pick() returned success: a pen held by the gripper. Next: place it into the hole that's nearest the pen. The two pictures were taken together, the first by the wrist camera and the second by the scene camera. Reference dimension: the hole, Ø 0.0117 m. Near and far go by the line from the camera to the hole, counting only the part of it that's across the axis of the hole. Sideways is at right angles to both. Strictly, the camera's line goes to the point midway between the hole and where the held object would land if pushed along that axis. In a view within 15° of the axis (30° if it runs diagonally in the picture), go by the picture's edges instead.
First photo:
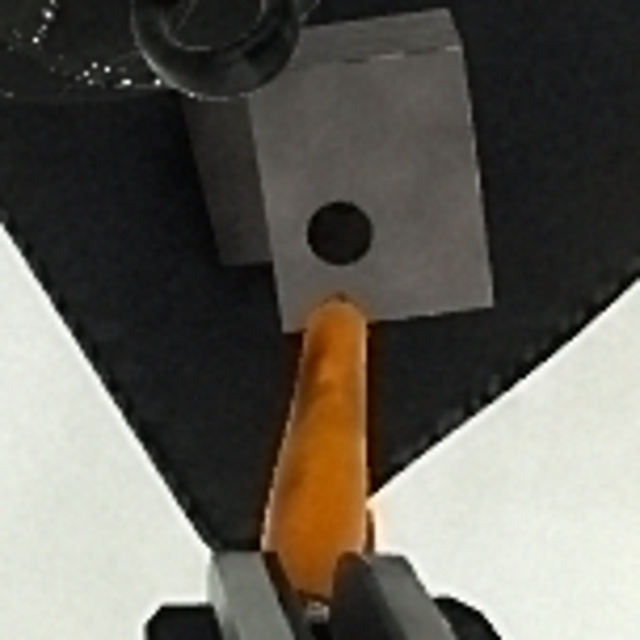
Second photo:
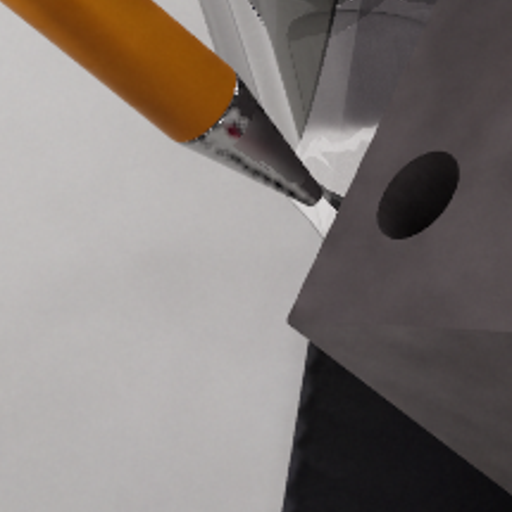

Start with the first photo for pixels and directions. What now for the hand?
Shift the pen 7.9 mm toward the camera. Then slide it straight in.
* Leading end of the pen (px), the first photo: (339, 297)
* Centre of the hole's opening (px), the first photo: (340, 234)
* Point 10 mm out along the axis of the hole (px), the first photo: (339, 249)
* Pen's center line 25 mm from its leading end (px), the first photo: (335, 343)
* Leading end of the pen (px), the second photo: (315, 198)
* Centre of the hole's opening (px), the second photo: (417, 194)
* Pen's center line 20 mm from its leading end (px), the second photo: (190, 94)
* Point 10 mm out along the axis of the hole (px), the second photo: (360, 146)
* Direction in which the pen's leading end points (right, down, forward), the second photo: [0.67, 0.55, 0.49]
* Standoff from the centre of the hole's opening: 11.8 mm
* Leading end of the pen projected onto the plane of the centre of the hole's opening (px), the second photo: (384, 254)
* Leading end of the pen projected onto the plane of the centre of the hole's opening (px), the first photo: (340, 277)
